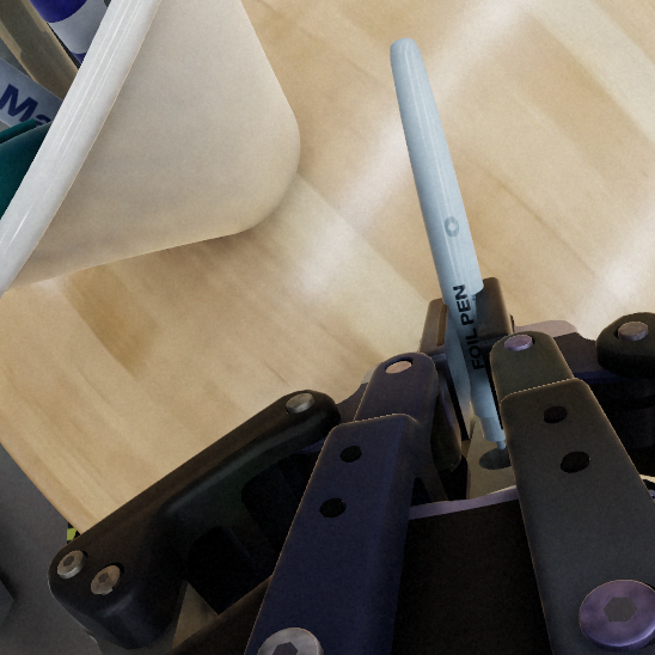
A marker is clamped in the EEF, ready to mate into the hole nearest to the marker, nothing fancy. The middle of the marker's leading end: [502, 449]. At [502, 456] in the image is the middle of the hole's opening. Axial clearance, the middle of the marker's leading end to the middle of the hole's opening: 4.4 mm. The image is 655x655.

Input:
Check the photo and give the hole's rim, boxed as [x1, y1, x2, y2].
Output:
[478, 445, 525, 469]
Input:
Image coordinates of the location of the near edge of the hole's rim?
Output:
[505, 467]
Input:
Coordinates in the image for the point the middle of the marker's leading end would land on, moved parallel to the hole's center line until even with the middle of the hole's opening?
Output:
[505, 461]
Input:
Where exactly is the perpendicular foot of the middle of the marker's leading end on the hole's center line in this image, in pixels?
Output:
[498, 444]
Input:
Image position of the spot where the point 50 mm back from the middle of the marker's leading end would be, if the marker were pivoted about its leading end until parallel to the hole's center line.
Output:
[457, 280]
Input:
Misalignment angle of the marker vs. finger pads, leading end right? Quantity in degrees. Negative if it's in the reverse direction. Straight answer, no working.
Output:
-1
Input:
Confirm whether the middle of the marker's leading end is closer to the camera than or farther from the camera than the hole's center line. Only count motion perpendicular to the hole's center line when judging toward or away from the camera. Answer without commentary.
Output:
closer
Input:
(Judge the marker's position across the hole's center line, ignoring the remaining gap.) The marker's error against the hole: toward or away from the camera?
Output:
Toward
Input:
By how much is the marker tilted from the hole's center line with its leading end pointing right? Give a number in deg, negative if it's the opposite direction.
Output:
-1
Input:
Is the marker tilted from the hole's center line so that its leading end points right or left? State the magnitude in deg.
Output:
left, 1°
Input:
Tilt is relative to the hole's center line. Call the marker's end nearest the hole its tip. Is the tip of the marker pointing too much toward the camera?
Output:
No
